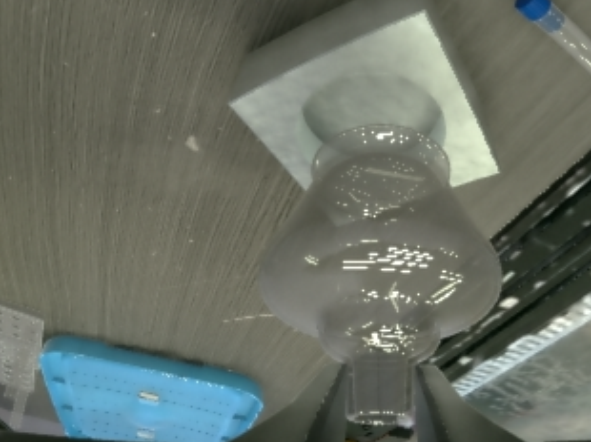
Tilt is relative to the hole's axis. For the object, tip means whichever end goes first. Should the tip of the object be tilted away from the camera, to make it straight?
Yes

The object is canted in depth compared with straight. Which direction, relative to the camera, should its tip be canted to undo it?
Away from the camera

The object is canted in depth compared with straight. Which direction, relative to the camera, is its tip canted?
Toward the camera

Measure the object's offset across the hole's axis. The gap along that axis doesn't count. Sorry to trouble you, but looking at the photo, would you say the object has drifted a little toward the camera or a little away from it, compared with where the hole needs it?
toward

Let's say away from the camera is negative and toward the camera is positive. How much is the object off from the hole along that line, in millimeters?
+7 mm

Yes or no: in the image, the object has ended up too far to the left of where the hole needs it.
No

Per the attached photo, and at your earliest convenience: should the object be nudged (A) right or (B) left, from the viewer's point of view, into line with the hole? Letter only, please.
B
